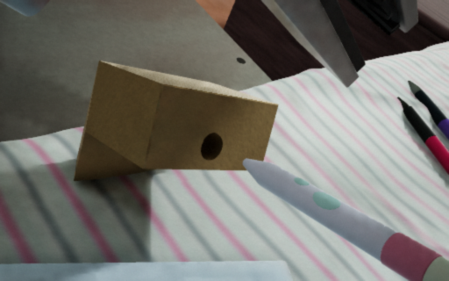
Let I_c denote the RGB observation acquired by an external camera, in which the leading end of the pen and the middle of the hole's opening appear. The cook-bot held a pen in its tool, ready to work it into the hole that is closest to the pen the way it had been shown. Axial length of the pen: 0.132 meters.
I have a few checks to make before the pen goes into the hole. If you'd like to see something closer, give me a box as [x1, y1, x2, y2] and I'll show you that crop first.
[190, 90, 350, 250]
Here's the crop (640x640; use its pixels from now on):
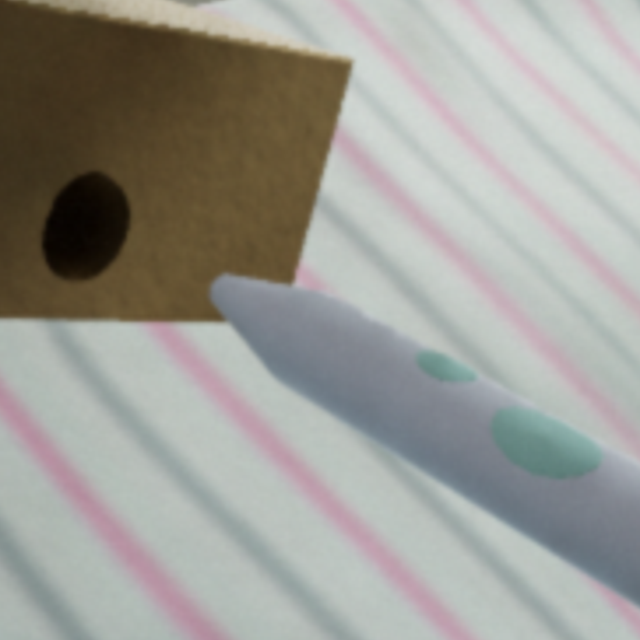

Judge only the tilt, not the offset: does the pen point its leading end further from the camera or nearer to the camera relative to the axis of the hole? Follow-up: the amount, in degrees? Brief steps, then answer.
Leading end at [222, 289]
30 mm back along its center line: [457, 427]
If it were straight, that would be at [479, 412]
The difference has a component of 12.8 px nearer to the camera
At about 7.0 px/mm, that's 12.8 / 7.0 = 1.8 mm
Its tail end leans asin(1.8 / 30) = 3° that way, so its leading end points further from the camera
Answer: 3 degrees further

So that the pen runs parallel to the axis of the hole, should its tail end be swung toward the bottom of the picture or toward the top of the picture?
up

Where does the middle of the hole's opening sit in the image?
[87, 227]

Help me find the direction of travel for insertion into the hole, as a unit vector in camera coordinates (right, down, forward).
[-0.65, -0.29, 0.71]

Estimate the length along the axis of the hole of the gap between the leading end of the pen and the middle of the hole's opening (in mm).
20.2

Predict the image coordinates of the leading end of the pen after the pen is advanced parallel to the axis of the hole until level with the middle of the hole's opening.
[83, 223]
